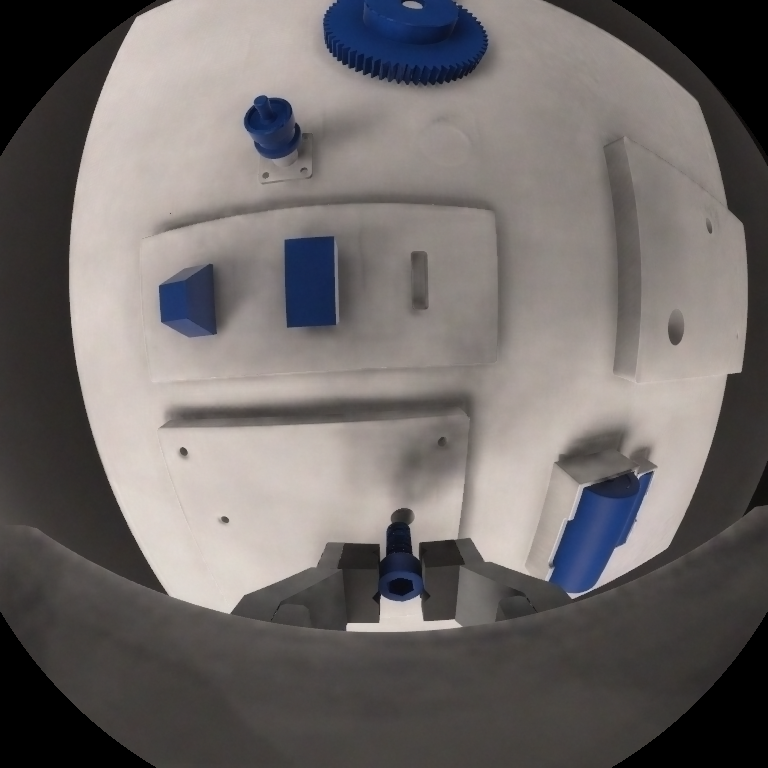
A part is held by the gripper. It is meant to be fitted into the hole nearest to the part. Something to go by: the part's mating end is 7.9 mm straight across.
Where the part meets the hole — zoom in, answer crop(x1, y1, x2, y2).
crop(330, 490, 460, 620)
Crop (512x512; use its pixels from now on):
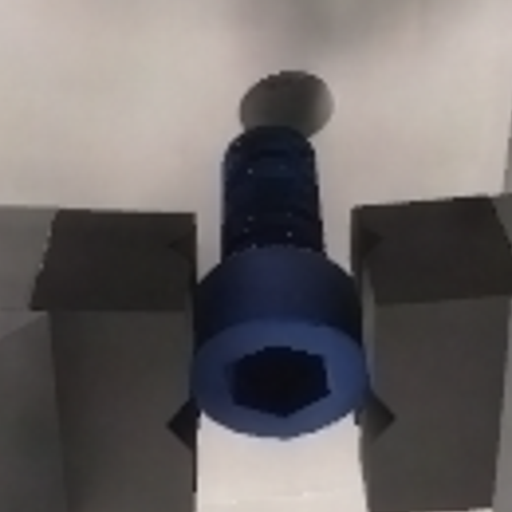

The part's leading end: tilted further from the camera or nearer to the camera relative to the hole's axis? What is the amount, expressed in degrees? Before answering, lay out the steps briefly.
If it were straight, the part would be seen about 43° from end-on
It's seen about 34° from end-on
Its back end leans 43 - 34 = 9° nearer to the camera, so its leading end points further from the camera
Final answer: further, 9°

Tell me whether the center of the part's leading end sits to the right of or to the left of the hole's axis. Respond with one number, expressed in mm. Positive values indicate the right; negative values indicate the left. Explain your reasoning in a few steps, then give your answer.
Leading end at [268, 159], hole at [287, 109]
Gap along the axis ≈ 9.2 mm
Pushed straight in, it lands at [255, 94]
Its miss has a component of 28.0 px to the left
Scale that way ≈ 10.88 px/mm
Offset = 28.0 / 10.88 = 2.6 mm
Final answer: -2.6

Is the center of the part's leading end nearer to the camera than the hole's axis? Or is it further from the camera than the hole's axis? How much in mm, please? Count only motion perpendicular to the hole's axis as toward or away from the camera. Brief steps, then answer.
Leading end at [268, 159], hole at [287, 109]
Gap along the axis ≈ 9.2 mm
Pushed straight in, it lands at [255, 94]
Its miss has a component of 22.0 px nearer to the camera
Scale that way ≈ 8.08 px/mm
Offset = 22.0 / 8.08 = 2.7 mm
Final answer: nearer, 2.7 mm

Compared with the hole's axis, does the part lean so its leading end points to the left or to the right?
right

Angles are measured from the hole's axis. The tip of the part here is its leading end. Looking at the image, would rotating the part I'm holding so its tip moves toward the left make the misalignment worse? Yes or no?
No

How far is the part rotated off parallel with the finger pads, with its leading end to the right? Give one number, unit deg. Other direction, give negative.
0

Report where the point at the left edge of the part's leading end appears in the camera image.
[222, 166]

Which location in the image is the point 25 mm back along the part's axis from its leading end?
[277, 354]

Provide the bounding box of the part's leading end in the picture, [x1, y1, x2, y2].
[222, 121, 315, 195]

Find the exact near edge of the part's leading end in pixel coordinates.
[260, 121]

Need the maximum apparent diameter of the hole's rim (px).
95 px

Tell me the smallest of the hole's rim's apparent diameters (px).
70 px

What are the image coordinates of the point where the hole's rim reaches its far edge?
[294, 143]

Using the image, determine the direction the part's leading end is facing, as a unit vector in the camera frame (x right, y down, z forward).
[0.02, -0.12, 0.99]

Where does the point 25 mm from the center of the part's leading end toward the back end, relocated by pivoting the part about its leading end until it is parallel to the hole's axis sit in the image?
[317, 382]

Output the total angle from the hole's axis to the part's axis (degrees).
10°
